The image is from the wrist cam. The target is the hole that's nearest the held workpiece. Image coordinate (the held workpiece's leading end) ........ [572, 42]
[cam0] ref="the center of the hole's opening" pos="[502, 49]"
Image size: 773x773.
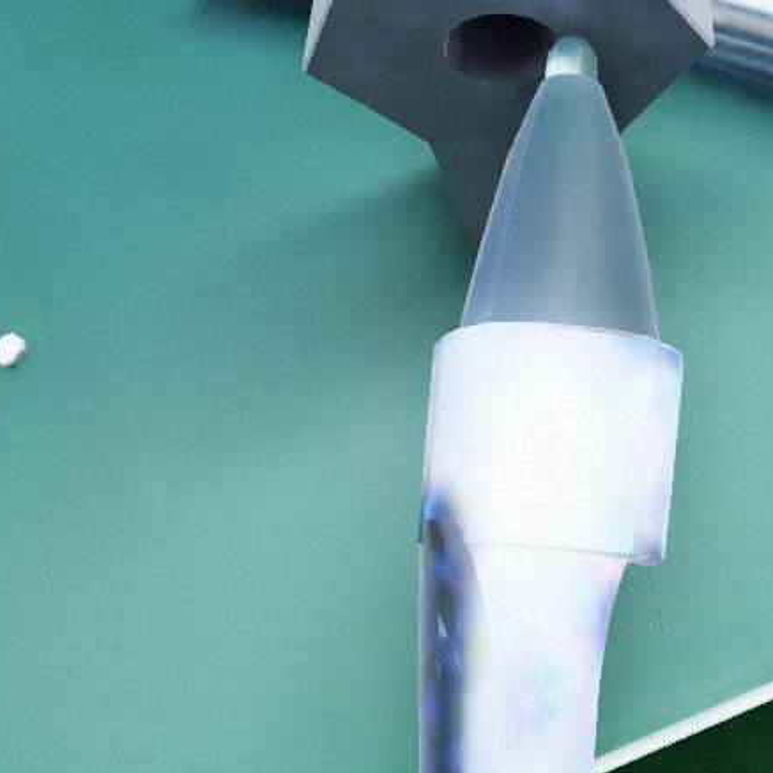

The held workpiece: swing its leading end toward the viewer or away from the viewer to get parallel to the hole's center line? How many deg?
away, 10 degrees
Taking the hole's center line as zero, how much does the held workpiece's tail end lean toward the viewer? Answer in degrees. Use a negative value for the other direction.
-10
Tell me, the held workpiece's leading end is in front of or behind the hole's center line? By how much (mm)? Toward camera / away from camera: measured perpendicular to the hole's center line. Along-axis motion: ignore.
in front, 4.2 mm
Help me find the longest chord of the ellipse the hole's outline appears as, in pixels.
117 px
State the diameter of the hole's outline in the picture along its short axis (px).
68 px
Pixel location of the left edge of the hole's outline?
[442, 50]
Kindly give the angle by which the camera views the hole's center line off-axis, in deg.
47 degrees
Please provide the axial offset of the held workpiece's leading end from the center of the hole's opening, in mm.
2.6 mm
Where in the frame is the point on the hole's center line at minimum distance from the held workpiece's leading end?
[501, 66]
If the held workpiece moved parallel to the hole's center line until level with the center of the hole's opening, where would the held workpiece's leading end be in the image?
[571, 25]
